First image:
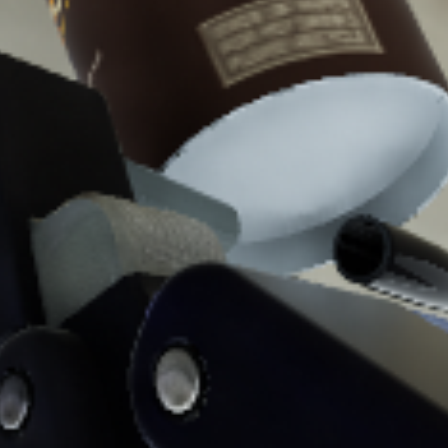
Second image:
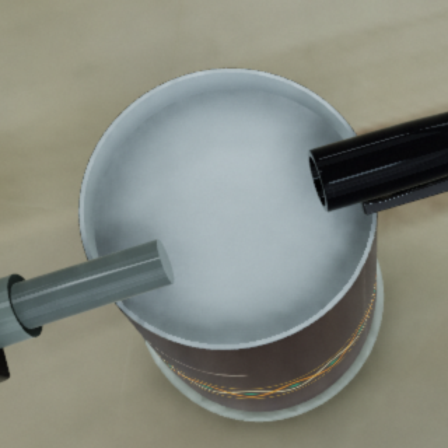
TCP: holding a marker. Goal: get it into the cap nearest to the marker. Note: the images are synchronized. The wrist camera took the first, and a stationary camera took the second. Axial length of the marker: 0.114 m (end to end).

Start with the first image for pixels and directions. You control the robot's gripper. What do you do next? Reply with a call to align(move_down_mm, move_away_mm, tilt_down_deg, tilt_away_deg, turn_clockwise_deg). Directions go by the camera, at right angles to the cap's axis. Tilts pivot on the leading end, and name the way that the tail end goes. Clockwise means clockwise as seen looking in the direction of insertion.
align(-5.4, -4.1, 2, -2, 0)

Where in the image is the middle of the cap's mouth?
[360, 248]

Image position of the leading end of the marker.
[219, 230]

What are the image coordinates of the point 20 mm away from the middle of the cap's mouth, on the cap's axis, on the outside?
[294, 222]

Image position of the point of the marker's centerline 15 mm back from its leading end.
[154, 203]

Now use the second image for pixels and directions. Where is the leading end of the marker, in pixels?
[165, 261]

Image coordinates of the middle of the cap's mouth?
[317, 181]

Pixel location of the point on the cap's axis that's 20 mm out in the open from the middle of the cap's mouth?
[219, 210]

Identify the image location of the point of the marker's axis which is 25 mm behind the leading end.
[35, 302]

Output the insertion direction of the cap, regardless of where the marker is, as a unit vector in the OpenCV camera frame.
[0.94, -0.30, 0.13]

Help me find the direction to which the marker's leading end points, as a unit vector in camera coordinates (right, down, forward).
[0.95, -0.31, 0.08]

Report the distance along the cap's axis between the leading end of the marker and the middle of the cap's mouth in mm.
32 mm

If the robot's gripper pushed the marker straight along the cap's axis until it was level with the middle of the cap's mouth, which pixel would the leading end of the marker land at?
[328, 211]

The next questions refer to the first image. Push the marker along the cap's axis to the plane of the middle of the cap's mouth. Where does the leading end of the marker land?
[334, 270]
